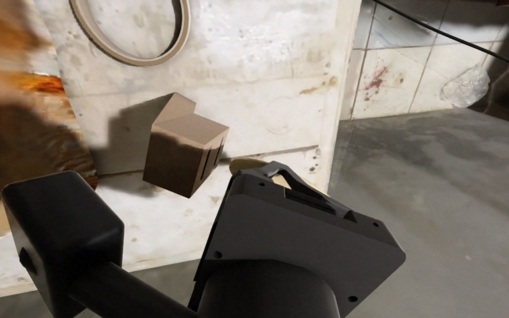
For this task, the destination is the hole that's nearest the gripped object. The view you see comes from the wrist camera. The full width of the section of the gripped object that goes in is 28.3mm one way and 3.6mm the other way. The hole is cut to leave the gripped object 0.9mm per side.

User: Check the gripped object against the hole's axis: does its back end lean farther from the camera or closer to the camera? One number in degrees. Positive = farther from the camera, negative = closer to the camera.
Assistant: -3

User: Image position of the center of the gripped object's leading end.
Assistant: (230, 164)

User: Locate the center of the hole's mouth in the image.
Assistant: (205, 165)

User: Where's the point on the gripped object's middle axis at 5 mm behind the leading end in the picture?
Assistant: (235, 166)

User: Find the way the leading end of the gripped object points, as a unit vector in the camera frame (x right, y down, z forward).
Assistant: [-0.91, -0.41, 0.05]

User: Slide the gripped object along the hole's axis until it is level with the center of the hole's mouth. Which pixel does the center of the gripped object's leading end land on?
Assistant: (210, 156)

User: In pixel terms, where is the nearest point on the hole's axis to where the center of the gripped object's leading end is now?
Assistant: (225, 173)
